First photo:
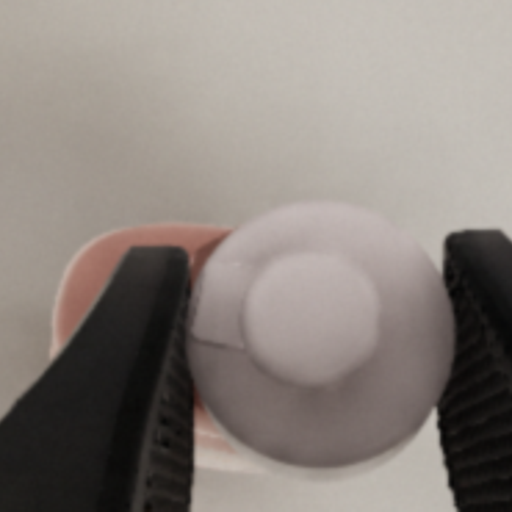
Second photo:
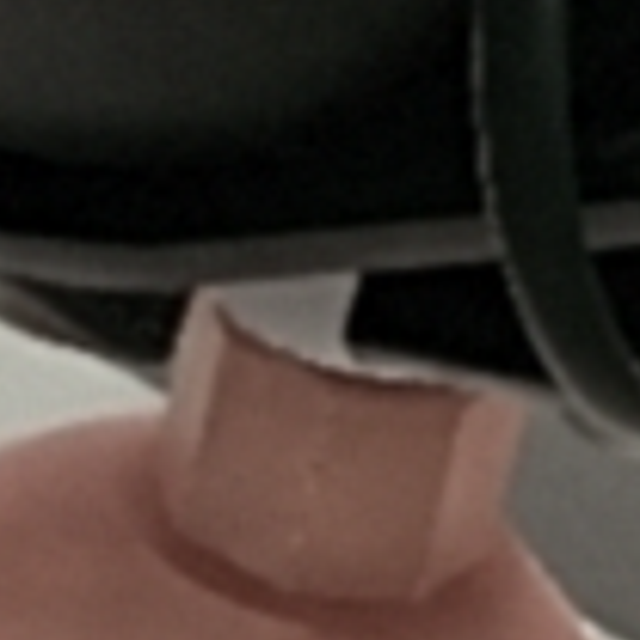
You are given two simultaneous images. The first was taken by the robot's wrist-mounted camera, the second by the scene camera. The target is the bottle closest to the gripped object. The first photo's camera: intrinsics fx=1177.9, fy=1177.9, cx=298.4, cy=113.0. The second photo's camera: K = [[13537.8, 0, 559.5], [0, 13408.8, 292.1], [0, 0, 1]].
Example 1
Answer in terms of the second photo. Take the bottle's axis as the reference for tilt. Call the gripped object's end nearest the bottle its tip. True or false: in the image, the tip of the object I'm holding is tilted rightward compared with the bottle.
True
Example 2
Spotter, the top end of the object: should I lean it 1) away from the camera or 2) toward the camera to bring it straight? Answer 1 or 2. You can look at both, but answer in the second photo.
2
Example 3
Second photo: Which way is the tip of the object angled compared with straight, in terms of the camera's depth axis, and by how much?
Toward the camera, 7°
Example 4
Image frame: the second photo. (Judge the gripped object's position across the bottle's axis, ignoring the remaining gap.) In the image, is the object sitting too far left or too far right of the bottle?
Right
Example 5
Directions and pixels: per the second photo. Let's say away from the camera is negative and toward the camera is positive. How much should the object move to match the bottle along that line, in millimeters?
-7.1 mm
